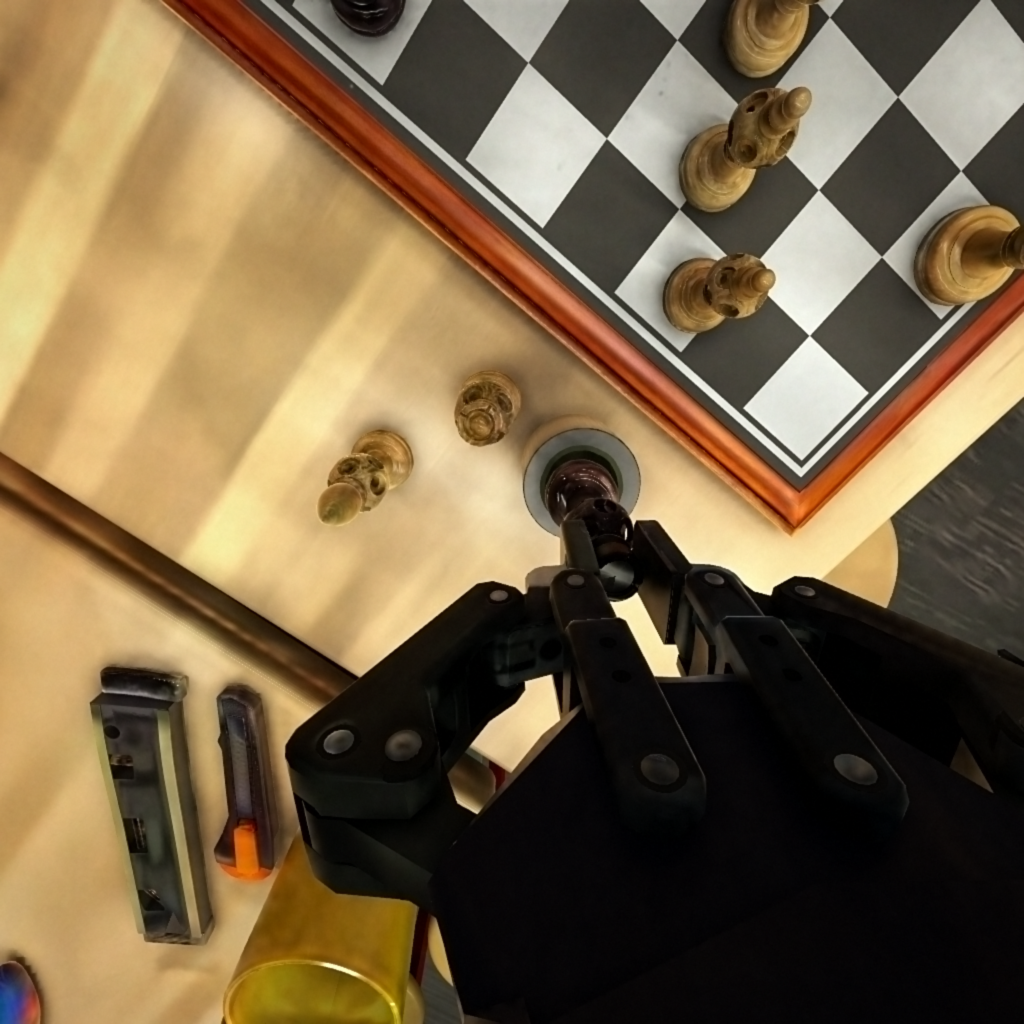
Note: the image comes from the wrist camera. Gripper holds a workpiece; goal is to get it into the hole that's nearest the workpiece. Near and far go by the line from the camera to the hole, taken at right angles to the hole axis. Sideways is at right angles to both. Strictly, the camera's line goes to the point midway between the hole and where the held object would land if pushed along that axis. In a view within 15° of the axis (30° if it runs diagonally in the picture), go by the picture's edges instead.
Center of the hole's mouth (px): (581, 486)
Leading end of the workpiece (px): (580, 493)
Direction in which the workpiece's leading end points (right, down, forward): [-0.02, -0.33, 0.94]
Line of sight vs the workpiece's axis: 19°
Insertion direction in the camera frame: [0.00, -0.33, 0.95]
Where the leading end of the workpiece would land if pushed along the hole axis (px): (578, 489)
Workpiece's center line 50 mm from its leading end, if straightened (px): (598, 536)
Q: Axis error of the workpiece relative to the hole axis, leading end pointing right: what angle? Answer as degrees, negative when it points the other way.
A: -1
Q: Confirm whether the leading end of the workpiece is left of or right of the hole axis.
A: Left
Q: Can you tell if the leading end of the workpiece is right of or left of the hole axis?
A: Left
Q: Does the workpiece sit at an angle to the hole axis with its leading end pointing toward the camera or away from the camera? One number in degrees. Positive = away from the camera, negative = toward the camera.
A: -1
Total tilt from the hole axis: 1°
